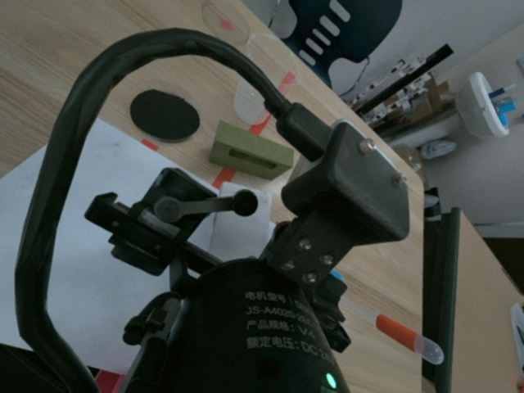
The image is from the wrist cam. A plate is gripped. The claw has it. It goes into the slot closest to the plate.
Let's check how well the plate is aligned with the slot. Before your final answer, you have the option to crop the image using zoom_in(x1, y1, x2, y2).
zoom_in(170, 110, 370, 310)
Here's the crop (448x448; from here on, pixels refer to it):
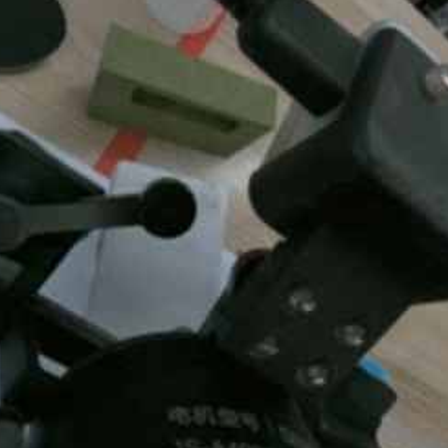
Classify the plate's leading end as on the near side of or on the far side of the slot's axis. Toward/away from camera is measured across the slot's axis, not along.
Near side
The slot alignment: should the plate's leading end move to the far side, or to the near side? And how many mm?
10.9 mm to the far side
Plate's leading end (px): x=173, y=175
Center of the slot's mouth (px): x=187, y=112
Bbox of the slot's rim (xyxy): [129, 86, 242, 133]
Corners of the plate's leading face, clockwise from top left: x=119, y=156, x=229, y=185, x=219, y=190, x=114, y=164
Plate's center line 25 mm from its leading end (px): x=167, y=220
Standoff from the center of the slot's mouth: 44.3 mm
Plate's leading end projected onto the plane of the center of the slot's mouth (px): x=185, y=102
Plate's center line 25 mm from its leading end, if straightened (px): x=166, y=220
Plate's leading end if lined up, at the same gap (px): x=176, y=181
